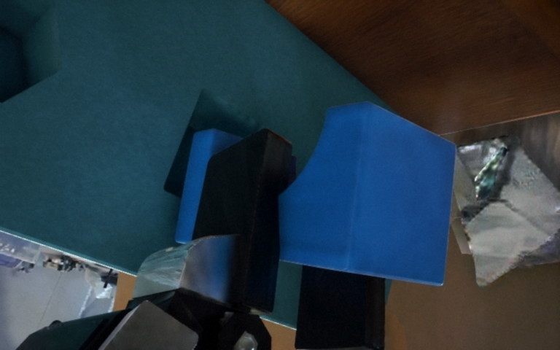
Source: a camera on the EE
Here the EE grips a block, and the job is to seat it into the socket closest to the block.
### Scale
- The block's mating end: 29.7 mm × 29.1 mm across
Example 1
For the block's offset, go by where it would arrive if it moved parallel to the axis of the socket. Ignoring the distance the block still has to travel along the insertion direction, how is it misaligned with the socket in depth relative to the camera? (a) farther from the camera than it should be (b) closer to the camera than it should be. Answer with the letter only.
b
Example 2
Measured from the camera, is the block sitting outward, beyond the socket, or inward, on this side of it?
Inward
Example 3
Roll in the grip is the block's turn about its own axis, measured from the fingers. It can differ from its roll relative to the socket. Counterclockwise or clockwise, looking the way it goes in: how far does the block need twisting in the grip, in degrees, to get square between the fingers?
clockwise, 11 degrees
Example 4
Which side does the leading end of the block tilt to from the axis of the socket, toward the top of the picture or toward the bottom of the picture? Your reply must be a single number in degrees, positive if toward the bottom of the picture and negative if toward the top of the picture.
0
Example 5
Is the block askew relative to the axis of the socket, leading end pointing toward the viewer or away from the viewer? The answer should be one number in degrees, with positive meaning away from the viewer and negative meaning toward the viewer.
0
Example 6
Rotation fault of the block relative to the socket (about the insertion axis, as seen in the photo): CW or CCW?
CCW
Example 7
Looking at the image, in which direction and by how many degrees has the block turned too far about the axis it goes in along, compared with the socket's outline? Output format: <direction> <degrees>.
counterclockwise 11
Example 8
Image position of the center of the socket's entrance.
[226, 160]
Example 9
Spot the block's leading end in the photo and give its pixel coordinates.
[228, 196]
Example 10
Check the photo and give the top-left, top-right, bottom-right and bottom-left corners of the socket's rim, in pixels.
[203, 86], [280, 136], [249, 230], [161, 189]
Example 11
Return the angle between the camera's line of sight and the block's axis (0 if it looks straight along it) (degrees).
33°
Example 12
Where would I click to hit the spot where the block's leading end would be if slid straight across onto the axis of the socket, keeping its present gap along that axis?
[229, 160]
